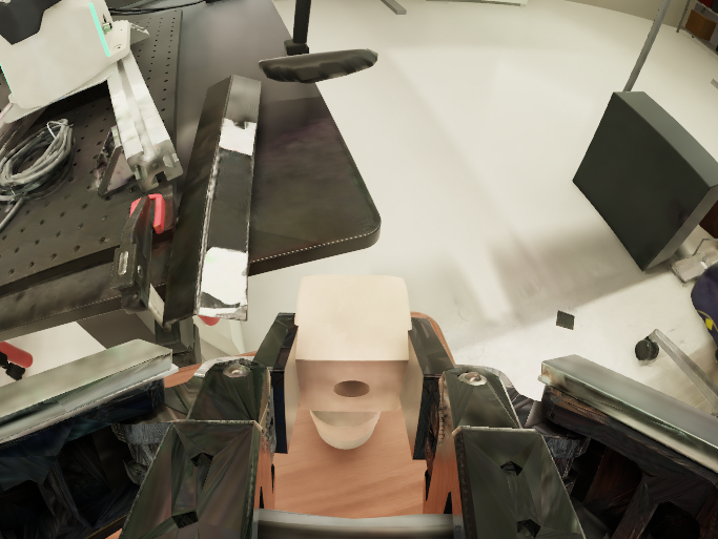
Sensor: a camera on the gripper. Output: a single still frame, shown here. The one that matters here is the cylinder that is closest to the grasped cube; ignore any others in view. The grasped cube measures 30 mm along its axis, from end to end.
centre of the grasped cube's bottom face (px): [350, 371]
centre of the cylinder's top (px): [344, 386]
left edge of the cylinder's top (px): [302, 387]
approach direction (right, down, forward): [0.03, 0.54, 0.84]
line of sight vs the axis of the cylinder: 18°
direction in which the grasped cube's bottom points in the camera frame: [0.01, 0.67, 0.75]
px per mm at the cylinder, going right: 2.9
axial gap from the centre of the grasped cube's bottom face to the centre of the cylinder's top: 14.4 mm
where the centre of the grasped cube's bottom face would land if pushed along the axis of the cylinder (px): [350, 386]
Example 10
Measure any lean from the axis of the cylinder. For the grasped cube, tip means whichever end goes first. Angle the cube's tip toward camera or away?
away
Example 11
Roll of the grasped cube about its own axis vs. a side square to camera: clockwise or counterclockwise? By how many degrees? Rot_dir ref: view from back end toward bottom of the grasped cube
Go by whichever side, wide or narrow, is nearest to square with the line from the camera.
2° counterclockwise
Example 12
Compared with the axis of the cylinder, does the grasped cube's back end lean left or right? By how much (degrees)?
1° right
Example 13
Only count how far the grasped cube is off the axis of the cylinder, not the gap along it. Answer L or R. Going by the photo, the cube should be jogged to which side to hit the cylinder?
L
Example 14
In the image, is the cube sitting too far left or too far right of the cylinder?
Right
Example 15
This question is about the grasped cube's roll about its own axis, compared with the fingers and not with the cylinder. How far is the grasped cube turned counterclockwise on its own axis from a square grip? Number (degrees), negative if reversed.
1
